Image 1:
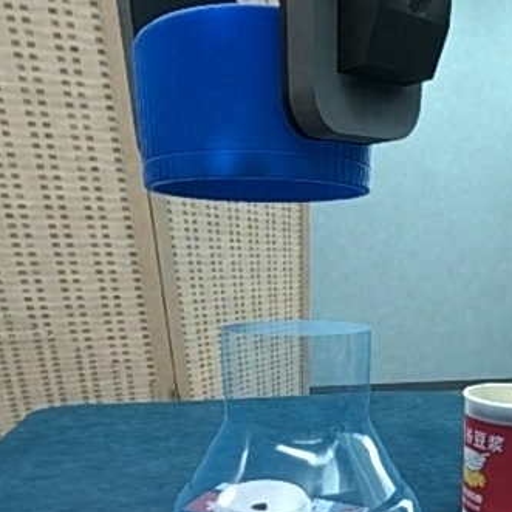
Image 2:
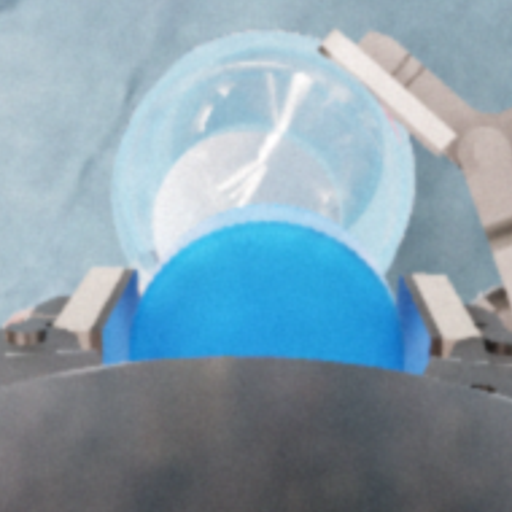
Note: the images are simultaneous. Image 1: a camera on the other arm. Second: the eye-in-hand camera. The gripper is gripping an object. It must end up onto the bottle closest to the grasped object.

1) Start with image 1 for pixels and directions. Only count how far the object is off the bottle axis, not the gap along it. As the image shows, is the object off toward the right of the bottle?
No

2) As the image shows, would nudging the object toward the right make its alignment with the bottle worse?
No

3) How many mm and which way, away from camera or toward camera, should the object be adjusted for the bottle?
11.7 mm away from the camera.

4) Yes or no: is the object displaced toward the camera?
Yes

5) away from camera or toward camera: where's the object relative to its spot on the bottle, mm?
toward camera, 11.7 mm
